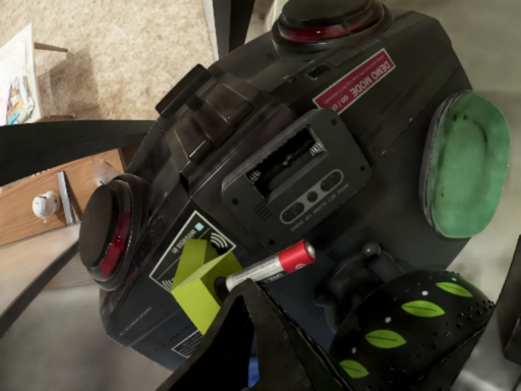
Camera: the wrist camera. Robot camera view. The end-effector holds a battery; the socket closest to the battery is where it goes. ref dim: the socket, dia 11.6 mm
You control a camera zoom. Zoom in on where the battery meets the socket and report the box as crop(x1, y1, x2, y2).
crop(180, 230, 300, 350)
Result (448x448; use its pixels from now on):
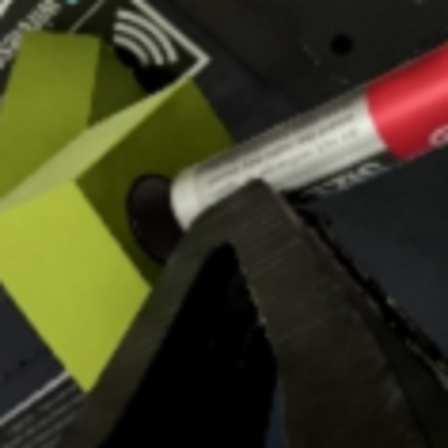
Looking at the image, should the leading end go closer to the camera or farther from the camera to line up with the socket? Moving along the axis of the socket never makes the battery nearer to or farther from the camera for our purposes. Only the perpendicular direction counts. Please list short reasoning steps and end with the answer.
Leading end at (196, 207), socket at (163, 220)
Gap along the axis ≈ 3.5 mm
Pushed straight in, it lands at (177, 214)
Its miss has a component of 14.5 px farther from the camera
Scale that way ≈ 4.89 px/mm
Offset = 14.5 / 4.89 = 3.0 mm
Final answer: closer
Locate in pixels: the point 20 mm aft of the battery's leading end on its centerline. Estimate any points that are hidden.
(318, 153)
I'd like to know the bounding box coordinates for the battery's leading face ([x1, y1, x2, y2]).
[168, 171, 222, 243]
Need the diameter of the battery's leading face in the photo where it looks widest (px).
77
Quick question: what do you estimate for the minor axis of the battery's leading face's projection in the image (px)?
46
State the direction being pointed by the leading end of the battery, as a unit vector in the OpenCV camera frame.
[-0.79, 0.50, 0.36]
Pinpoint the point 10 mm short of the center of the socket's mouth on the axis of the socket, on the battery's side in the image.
(219, 197)
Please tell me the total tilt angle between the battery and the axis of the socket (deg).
2
